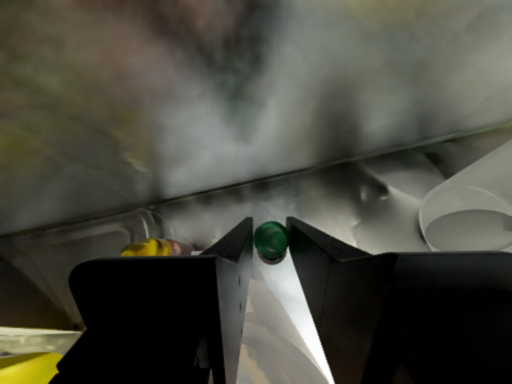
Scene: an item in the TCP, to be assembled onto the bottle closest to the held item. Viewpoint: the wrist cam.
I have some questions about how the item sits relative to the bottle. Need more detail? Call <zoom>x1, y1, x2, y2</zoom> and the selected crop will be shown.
<zoom>210, 180, 310, 280</zoom>
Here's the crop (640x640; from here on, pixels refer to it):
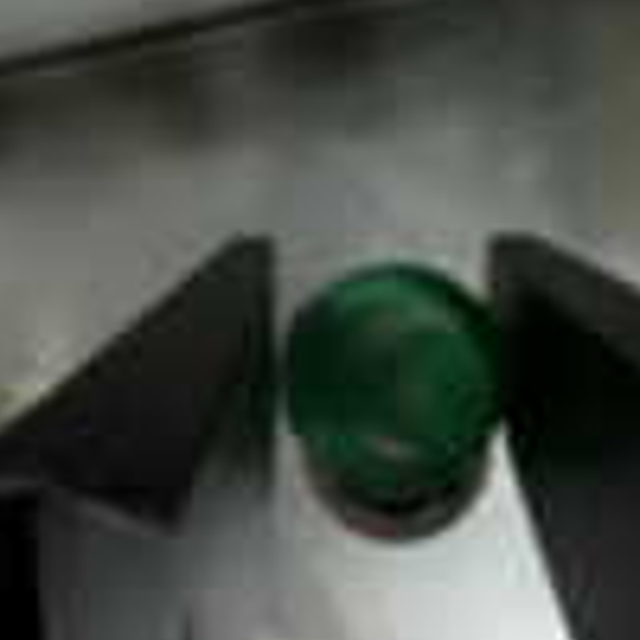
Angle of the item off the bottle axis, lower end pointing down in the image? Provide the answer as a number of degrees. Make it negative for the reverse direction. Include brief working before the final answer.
Lower end at x=378, y=370
30 mm back along its center line: x=415, y=383
If it were straight, that would be at x=360, y=333
The difference has a component of 50.5 px down in the image
At about 14.14 px/mm, that's 50.5 / 14.14 = 3.6 mm
Its top leans asin(3.6 / 30) = 7° that way, so its lower end points up in the image
Final answer: -7
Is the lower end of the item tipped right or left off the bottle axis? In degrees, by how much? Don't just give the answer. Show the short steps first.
Lower end at x=378, y=370
30 mm back along its center line: x=415, y=383
If it were straight, that would be at x=360, y=333
The difference has a component of 52.8 px right
At about 13.8 px/mm, that's 52.8 / 13.8 = 3.8 mm
Its top leans asin(3.8 / 30) = 7° that way, so its lower end points left
Final answer: left, 7°
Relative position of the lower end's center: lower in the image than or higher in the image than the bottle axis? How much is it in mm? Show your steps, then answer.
Lower end at x=378, y=370, bottle at x=395, y=435
Gap along the axis ≈ 5.9 mm
Pushed straight on, it lands at x=381, y=375
Its miss has a component of 59.9 px up in the image
Scale that way ≈ 10.17 px/mm
Offset = 59.9 / 10.17 = 5.9 mm
Final answer: higher, 5.9 mm
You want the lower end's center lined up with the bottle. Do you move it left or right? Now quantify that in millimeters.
right, 1.3 mm
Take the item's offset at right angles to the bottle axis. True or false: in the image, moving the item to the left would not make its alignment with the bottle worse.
False
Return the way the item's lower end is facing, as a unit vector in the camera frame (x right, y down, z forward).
[-0.01, 0.22, 0.97]
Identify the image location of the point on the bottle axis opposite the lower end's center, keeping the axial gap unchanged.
x=394, y=432
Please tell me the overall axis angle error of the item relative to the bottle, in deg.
10°
